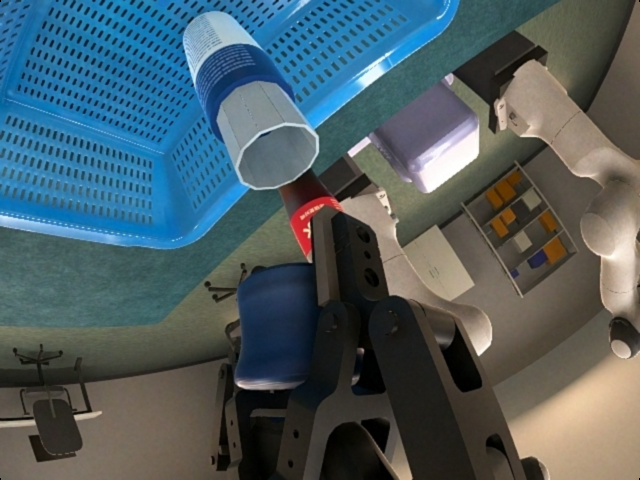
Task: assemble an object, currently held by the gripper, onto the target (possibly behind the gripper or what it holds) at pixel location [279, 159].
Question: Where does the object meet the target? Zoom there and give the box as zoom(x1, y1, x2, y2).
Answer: zoom(130, 50, 500, 420)
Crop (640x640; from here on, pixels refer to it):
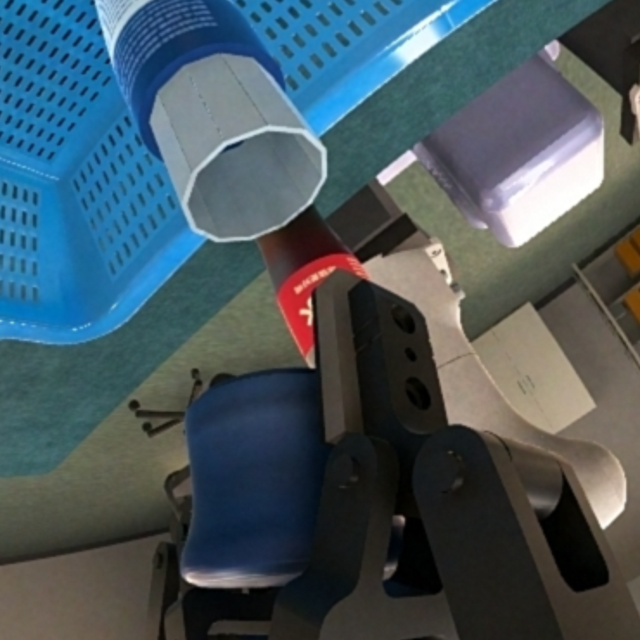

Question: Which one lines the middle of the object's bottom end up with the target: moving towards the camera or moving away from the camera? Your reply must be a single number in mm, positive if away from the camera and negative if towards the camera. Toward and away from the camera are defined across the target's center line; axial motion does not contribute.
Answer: -16.2

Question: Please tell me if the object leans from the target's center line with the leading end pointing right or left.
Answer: Right

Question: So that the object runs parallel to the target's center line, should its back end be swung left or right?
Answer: Right

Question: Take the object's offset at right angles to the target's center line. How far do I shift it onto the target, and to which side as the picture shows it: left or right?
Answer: 18.0 mm to the right

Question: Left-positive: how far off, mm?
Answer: 18.0 mm

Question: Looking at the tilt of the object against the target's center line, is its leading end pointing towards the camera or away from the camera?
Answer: Away

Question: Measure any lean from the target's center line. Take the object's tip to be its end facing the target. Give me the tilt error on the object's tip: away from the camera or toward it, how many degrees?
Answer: Away from the camera, 11°
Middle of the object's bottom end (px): x=282, y=410
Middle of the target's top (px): x=258, y=189
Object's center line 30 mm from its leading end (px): x=296, y=539
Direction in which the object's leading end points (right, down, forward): [-0.13, -0.83, 0.54]
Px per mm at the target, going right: 4.0
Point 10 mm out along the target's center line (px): x=273, y=217
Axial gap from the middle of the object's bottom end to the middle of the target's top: 48.1 mm
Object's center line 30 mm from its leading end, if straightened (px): x=340, y=528
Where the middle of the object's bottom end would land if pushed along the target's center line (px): x=212, y=254
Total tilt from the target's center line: 20°
